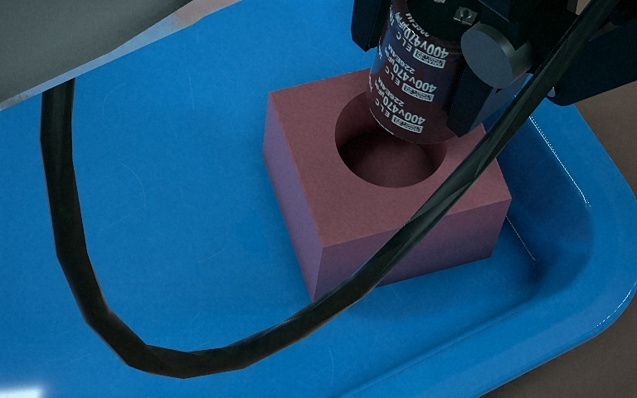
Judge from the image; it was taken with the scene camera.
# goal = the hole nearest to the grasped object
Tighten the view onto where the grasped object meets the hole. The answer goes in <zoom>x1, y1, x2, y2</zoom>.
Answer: <zoom>250, 0, 570, 320</zoom>
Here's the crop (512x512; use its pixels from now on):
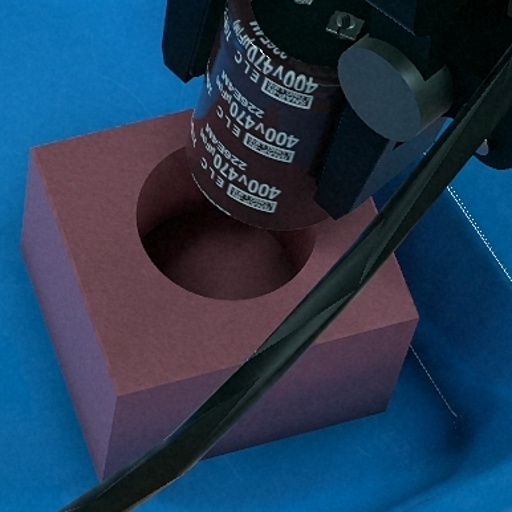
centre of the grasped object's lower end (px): [272, 157]
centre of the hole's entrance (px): [227, 218]
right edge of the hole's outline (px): [316, 239]
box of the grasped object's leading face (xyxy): [185, 84, 358, 233]
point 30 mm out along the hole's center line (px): [245, 135]
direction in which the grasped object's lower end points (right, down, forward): [-0.14, 0.50, 0.85]
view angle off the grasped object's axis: 35 degrees
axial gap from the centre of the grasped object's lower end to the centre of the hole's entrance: 3.6 mm
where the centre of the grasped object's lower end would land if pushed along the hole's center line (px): [269, 167]
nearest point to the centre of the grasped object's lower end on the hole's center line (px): [229, 209]

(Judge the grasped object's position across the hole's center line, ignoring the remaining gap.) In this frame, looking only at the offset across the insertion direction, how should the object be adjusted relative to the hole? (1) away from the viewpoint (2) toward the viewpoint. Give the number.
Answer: 2

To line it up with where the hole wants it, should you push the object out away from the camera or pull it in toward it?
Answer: Pull in

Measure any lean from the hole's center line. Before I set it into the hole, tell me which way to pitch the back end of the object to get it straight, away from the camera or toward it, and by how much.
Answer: Toward the camera by 5°

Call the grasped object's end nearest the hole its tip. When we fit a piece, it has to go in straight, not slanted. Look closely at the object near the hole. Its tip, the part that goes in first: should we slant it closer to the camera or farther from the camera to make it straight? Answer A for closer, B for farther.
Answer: B

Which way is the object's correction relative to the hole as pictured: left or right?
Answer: Left

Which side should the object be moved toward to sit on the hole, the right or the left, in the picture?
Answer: left

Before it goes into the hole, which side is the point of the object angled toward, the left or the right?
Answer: It's angled toward the left.
